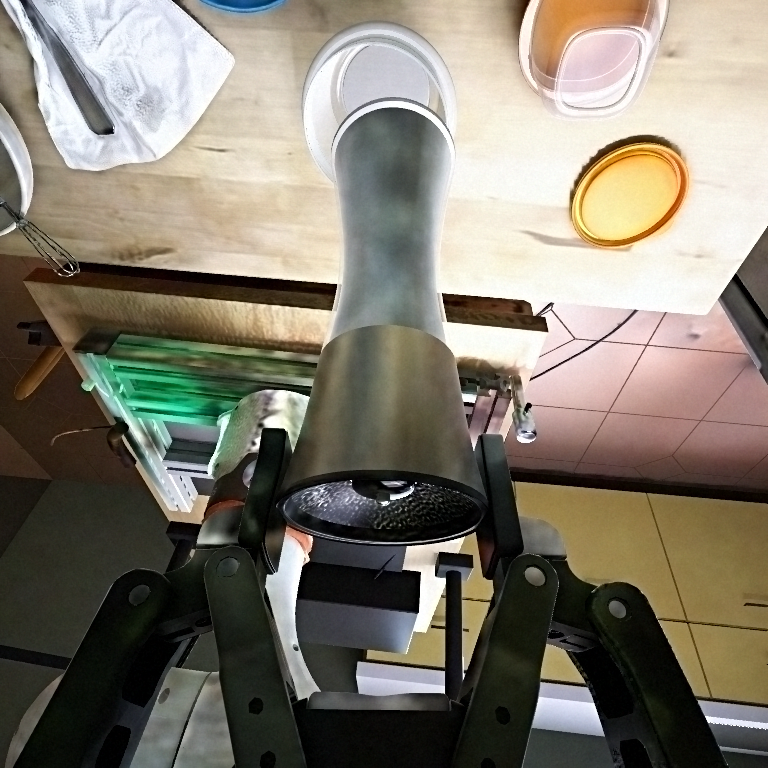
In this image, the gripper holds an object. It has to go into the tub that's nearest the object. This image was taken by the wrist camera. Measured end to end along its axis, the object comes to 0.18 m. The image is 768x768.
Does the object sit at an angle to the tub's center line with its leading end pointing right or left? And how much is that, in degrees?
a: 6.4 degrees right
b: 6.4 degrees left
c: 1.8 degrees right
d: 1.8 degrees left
b

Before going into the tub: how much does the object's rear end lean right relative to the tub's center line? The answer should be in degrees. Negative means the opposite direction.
6.4

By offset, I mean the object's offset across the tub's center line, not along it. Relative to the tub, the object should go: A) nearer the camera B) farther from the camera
B

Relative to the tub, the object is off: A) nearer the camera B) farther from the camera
A

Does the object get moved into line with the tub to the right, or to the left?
left

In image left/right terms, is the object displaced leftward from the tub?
No

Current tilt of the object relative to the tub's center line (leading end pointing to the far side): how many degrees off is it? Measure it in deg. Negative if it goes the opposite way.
-8.5

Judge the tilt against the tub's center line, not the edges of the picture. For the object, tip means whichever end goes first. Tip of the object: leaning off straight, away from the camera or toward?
Toward
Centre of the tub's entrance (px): (374, 131)
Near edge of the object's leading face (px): (412, 98)
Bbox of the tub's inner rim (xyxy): [305, 45, 445, 200]
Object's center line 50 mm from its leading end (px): (391, 226)
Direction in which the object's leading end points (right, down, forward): [0.03, -0.84, 0.55]
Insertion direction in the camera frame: [0.10, -0.73, 0.68]
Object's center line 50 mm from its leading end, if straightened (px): (383, 209)
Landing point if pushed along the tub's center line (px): (400, 125)
